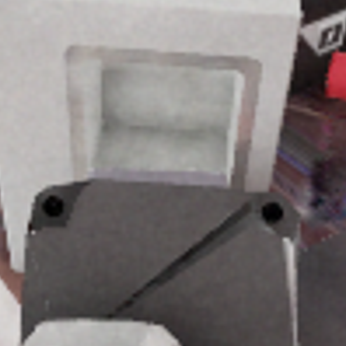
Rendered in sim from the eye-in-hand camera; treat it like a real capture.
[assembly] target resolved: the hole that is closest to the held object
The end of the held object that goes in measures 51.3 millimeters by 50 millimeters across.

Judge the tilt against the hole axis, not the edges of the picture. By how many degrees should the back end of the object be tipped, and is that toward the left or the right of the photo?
4°, toward the left.
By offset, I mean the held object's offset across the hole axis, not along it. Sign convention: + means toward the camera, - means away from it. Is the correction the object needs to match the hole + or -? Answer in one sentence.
The correction is +.
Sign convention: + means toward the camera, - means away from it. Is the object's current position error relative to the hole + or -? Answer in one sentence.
The error is -.
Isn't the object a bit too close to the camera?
No
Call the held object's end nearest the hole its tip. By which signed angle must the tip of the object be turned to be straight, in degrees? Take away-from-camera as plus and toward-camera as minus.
+5°
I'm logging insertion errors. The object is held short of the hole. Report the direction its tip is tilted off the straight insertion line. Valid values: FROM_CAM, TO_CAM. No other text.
TO_CAM
